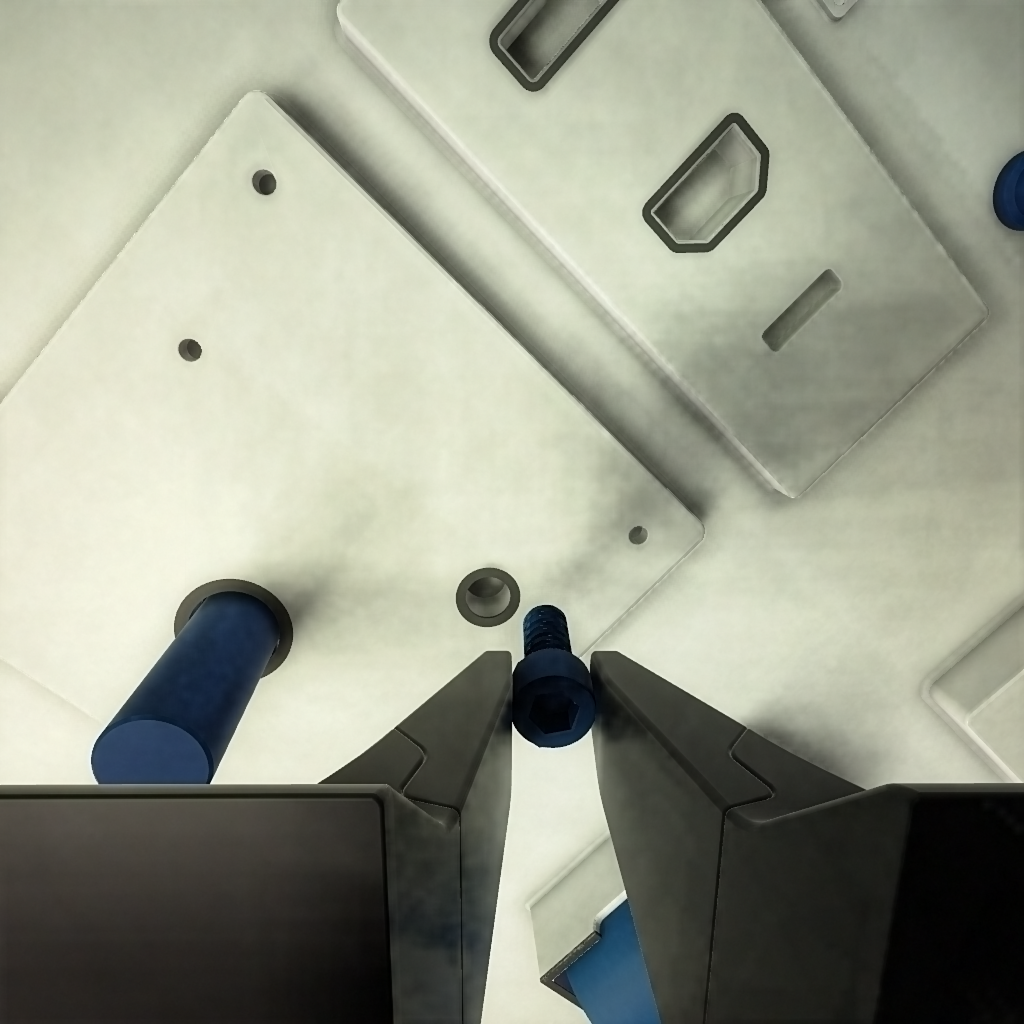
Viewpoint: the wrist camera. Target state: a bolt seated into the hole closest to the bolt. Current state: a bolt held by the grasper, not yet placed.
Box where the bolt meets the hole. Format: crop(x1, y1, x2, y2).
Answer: crop(380, 550, 610, 780)
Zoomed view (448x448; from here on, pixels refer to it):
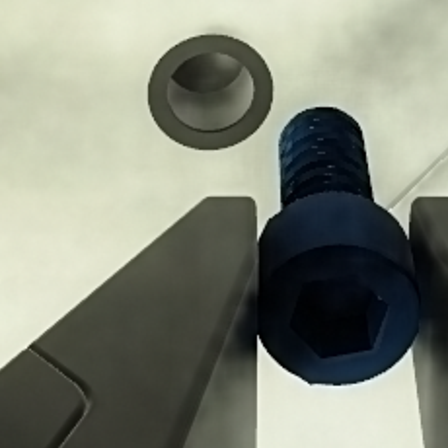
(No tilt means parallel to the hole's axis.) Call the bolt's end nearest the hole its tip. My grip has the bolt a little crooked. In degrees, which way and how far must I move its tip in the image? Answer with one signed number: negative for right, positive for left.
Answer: 6°
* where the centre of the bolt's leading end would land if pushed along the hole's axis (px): [307, 97]
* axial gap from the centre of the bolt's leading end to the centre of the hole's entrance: 10.2 mm
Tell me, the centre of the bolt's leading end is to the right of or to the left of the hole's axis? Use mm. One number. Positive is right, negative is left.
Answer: 9.4
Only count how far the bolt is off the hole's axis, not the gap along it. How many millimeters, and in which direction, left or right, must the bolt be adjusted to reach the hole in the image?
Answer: 9.4 mm, left
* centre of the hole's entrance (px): [210, 93]
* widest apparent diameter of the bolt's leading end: 85 px
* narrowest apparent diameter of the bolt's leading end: 76 px
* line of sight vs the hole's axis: 24°
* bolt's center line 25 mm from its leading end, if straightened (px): [366, 286]
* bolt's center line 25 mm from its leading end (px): [335, 292]
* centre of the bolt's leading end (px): [321, 142]
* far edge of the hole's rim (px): [220, 132]
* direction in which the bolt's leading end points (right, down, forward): [0.00, -0.31, 0.95]
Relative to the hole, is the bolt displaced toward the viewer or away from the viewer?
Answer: Away from the viewer
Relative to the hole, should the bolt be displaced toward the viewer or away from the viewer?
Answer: Toward the viewer
